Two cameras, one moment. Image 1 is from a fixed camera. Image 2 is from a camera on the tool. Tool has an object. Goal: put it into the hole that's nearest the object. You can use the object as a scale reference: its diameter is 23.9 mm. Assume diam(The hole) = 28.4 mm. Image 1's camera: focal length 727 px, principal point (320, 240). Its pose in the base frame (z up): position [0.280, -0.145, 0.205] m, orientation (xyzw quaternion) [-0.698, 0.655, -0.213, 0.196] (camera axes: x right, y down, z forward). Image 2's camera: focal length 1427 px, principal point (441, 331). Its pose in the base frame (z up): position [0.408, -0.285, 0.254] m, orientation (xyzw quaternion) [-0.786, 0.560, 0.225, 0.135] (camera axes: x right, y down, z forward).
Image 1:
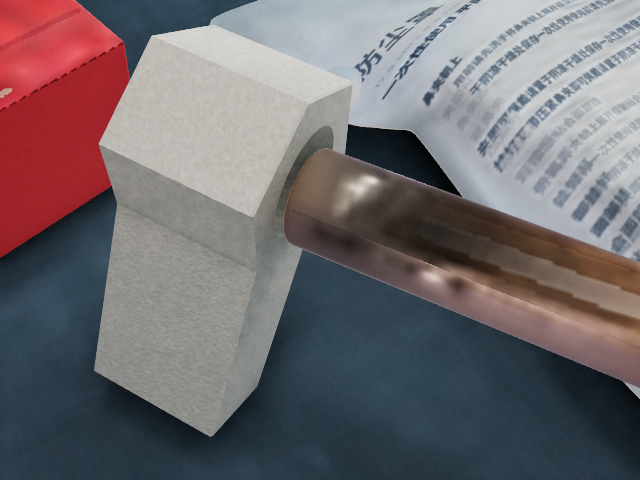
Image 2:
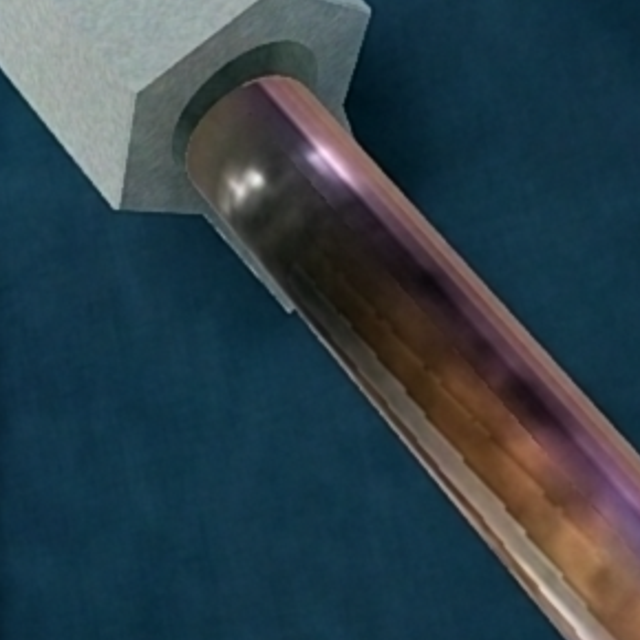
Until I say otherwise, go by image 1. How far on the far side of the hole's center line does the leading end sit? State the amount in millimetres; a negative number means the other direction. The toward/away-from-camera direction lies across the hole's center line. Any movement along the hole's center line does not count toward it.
-1.0

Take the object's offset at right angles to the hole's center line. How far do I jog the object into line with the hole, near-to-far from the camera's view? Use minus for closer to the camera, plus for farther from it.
+1.0 mm

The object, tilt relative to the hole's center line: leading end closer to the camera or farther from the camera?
farther

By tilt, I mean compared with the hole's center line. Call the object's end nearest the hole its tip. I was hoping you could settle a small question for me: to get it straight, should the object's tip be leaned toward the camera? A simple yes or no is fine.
Yes

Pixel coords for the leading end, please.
(304, 194)

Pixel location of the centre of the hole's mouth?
(305, 182)

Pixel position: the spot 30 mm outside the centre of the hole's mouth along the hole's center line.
(421, 235)

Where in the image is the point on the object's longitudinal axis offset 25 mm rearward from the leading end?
(403, 233)

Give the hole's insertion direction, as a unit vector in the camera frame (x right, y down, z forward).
[-0.88, -0.42, 0.23]

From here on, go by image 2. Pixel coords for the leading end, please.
(245, 130)

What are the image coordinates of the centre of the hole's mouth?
(246, 110)

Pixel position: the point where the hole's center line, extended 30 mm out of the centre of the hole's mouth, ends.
(359, 238)

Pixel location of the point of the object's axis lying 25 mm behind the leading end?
(333, 233)

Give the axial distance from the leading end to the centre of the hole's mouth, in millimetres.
1.5

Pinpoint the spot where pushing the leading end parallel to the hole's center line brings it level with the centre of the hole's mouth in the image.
(239, 124)

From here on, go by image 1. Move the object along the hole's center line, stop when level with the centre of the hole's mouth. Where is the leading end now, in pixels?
(299, 192)

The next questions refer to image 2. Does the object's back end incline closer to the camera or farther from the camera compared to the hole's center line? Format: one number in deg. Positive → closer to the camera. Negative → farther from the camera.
4
